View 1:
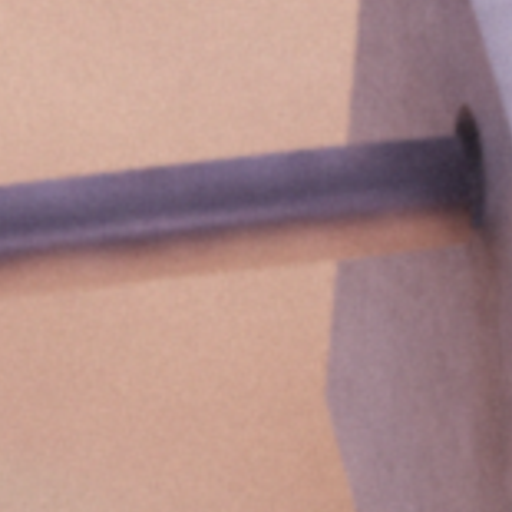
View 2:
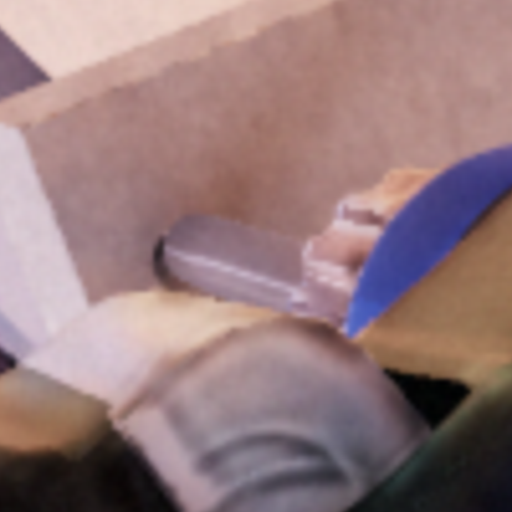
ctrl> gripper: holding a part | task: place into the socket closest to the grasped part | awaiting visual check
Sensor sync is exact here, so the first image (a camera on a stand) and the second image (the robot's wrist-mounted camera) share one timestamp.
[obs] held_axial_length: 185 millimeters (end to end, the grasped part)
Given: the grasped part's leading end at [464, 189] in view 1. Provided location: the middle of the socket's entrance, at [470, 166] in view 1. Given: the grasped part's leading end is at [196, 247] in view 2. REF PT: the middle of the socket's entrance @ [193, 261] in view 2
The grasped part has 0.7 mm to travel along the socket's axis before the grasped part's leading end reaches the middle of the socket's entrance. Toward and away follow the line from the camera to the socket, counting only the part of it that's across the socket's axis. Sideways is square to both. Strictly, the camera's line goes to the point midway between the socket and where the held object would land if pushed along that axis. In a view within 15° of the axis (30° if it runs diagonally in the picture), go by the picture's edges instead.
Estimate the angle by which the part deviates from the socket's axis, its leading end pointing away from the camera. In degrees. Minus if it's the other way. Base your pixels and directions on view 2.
-4.8
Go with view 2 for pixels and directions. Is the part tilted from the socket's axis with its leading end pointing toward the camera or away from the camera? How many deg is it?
Toward, 4.8 deg
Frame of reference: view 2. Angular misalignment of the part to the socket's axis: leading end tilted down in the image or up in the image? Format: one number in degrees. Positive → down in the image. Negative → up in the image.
-0.4
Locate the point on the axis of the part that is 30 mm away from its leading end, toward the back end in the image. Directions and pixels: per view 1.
[44, 234]
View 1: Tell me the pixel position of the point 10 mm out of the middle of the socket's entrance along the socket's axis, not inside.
[332, 181]
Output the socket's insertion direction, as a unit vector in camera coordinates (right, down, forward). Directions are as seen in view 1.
[0.98, -0.11, 0.16]
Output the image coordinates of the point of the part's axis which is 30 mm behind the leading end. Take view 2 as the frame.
[307, 287]
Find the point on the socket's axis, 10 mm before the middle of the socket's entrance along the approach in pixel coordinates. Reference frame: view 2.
[220, 271]
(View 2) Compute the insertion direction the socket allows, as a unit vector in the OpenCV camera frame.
[-0.29, 0.08, 0.95]
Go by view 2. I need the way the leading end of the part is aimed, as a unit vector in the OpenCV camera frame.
[-0.36, 0.04, 0.93]
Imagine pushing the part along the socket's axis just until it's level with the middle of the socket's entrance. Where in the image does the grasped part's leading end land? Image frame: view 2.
[194, 247]
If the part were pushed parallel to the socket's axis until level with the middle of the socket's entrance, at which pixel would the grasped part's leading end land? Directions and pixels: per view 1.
[474, 188]
